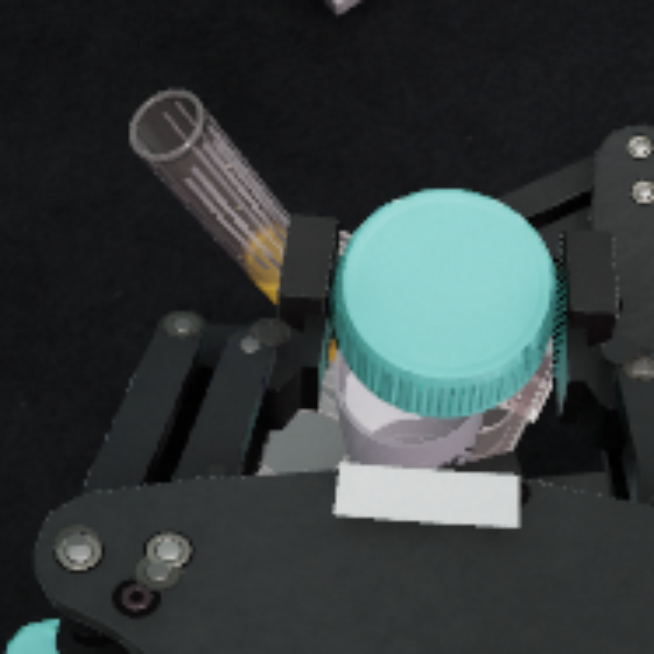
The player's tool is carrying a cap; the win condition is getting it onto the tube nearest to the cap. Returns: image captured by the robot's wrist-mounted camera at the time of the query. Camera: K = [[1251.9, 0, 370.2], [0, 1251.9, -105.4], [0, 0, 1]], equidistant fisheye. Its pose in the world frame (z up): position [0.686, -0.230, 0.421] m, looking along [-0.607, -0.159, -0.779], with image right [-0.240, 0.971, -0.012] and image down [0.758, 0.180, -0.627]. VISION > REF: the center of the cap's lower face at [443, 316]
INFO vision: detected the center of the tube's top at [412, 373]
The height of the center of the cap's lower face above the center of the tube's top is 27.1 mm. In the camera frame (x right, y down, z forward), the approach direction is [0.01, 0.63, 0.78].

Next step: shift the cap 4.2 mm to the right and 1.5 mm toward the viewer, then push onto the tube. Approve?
No. That move goes the wrong way. Swing the cap's top 3 degrees toward the viewer, pivoting on its leading end. Move the cap 4.2 mm to the left and 1.5 mm toward the viewer. Then guide it straight on.
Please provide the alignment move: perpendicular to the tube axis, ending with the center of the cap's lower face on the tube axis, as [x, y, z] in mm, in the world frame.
[2.1, -4.0, 0.0]
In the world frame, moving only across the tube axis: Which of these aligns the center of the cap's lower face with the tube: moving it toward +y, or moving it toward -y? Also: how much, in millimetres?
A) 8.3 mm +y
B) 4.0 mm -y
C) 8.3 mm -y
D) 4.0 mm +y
B
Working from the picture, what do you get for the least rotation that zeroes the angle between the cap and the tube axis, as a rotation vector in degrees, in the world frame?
[0, 3, 0]
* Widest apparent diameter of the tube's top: 159 px
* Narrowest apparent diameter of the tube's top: 148 px
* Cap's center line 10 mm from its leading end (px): [446, 291]
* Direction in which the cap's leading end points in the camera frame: [0.00, 0.66, 0.75]
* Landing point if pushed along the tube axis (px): [436, 367]
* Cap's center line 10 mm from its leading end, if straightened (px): [445, 294]
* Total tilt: 3 degrees
